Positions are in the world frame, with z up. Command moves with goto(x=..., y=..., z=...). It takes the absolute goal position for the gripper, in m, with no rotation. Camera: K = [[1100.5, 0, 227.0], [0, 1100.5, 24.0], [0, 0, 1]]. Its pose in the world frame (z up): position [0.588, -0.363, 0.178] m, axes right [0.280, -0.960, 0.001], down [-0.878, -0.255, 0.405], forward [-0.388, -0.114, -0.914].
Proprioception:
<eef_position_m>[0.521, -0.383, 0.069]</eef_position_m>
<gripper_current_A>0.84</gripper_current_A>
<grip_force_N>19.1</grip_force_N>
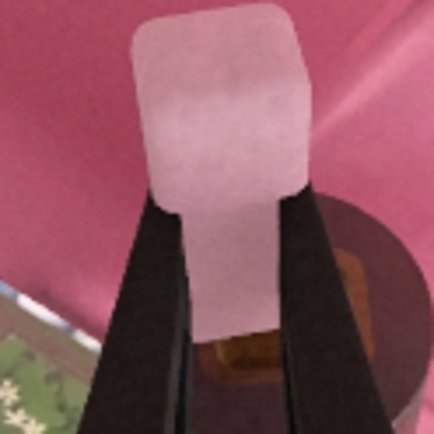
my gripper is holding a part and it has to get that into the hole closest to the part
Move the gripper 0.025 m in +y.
goto(x=0.521, y=-0.358, z=0.069)
